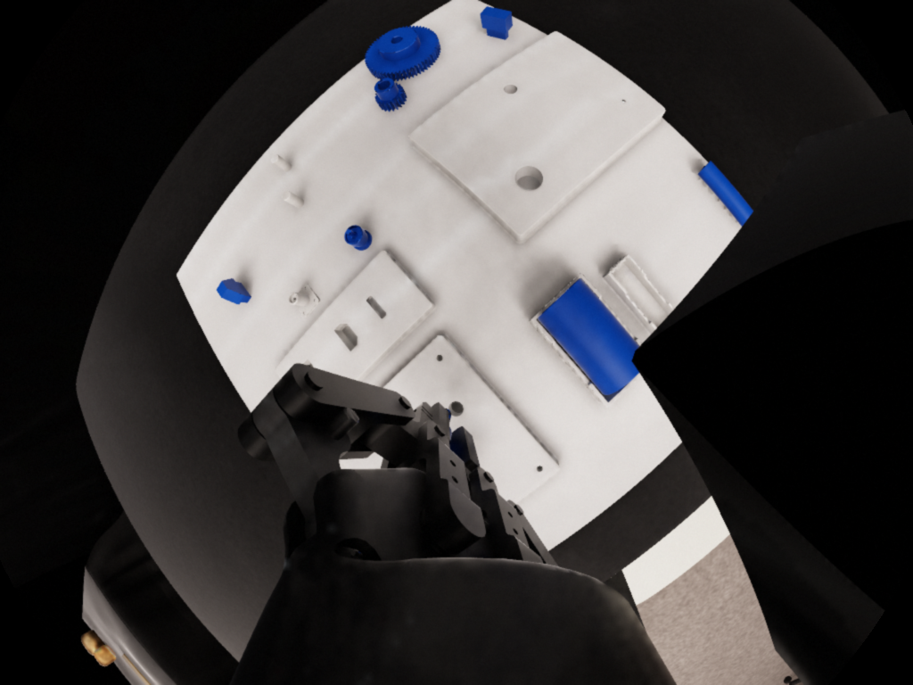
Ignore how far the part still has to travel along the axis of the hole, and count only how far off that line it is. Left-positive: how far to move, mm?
-4.1 mm

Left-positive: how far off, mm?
4.1 mm

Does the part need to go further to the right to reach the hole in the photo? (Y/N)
Y
